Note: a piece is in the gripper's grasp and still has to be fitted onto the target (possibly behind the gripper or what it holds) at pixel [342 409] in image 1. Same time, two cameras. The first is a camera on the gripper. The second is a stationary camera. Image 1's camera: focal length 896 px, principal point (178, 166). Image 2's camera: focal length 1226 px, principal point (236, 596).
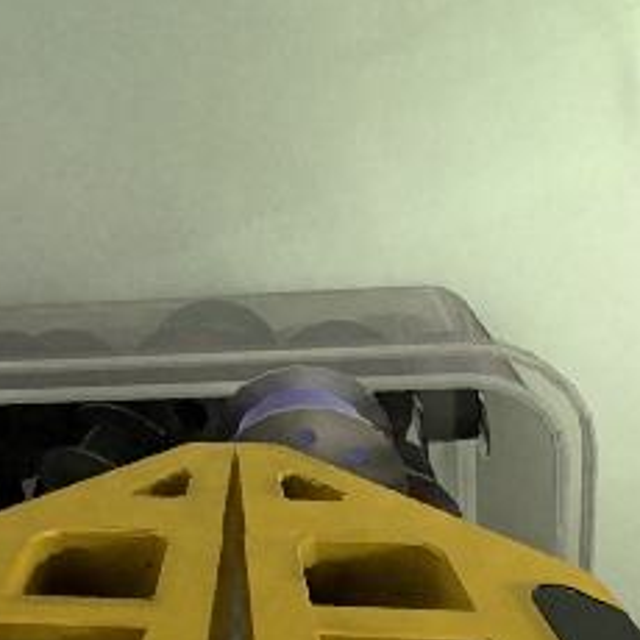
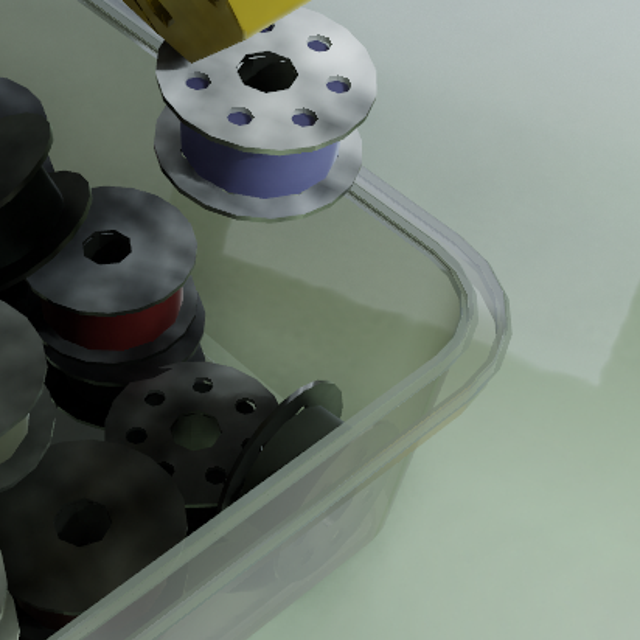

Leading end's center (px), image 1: (301, 445)
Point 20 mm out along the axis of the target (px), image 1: (351, 496)
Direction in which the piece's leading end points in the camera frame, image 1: [0.04, -0.29, 0.96]
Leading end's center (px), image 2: (258, 146)
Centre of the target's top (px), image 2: (196, 430)
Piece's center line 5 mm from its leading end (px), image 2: (263, 105)
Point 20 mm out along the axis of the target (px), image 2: (194, 303)
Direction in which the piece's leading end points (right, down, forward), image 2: [-0.08, 0.48, 0.87]
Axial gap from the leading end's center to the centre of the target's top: 28 mm
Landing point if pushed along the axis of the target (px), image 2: (249, 343)
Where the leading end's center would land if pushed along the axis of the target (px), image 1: (297, 329)

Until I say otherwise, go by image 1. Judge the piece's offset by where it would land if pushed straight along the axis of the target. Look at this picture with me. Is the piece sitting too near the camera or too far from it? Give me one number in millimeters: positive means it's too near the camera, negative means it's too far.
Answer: +14 mm

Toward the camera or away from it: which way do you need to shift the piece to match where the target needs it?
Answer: Away

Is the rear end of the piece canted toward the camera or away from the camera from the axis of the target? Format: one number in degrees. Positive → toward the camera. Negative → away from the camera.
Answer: +1

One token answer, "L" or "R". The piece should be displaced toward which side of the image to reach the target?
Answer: R

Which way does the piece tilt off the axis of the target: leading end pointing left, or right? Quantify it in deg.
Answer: Left, 4°

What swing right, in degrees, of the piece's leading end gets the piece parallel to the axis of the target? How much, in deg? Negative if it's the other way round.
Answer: +4

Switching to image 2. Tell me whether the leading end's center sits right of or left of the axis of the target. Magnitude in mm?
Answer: Right, 6 mm

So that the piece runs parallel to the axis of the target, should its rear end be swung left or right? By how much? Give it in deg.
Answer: Left, 3°

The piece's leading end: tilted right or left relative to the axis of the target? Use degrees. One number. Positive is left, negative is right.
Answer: +3

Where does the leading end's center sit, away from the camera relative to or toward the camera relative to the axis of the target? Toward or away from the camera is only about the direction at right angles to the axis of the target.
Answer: Away
